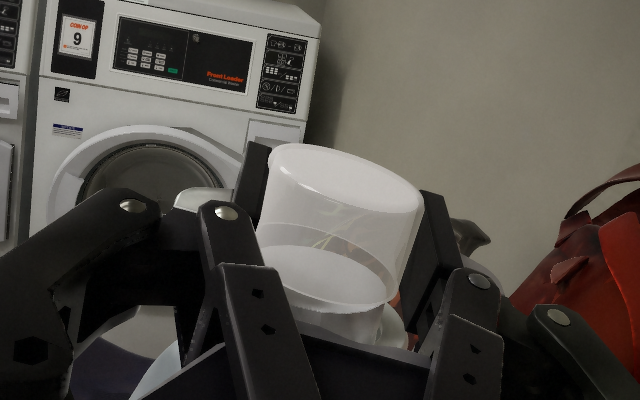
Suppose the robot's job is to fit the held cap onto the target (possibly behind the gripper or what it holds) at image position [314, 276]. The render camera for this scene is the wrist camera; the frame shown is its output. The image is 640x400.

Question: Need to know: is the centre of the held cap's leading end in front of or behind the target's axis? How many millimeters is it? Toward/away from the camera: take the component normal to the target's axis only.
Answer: 3.9 mm behind

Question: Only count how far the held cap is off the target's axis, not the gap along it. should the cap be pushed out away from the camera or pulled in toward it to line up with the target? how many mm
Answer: pulled in toward the camera, 3.9 mm
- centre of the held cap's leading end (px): [319, 261]
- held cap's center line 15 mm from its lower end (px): [336, 212]
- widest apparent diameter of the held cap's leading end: 166 px
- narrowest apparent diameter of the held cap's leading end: 67 px
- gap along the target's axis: 2.9 mm
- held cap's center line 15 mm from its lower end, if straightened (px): [330, 210]
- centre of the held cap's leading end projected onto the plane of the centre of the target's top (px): [317, 270]
